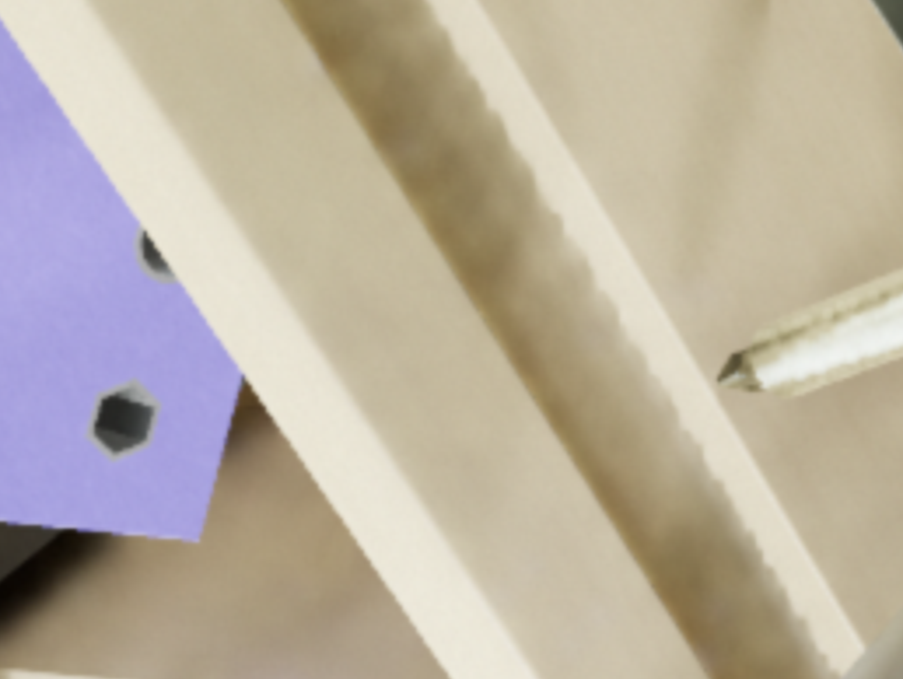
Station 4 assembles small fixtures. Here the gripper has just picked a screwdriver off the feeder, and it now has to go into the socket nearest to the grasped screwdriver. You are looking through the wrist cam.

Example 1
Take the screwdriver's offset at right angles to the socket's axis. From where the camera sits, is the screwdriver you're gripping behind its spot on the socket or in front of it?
In front

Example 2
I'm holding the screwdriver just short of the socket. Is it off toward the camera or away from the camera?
It's off toward the camera.

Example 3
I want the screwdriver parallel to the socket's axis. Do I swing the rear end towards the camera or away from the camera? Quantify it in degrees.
Away, 10°

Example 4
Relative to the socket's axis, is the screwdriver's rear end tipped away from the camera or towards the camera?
Towards

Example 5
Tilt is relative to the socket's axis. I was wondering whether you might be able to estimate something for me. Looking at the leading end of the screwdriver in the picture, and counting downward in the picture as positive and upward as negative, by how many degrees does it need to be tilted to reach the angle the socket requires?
-22°

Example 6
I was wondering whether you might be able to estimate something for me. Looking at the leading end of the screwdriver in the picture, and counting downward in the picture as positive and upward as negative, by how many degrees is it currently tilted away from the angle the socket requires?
+22°

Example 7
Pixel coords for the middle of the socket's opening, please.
[172, 241]

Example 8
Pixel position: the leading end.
[719, 383]

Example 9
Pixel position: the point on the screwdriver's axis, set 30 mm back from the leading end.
[885, 318]

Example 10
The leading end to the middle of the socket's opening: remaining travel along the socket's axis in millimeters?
126.7 mm

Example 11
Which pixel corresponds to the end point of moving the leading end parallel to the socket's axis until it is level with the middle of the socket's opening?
[129, 264]
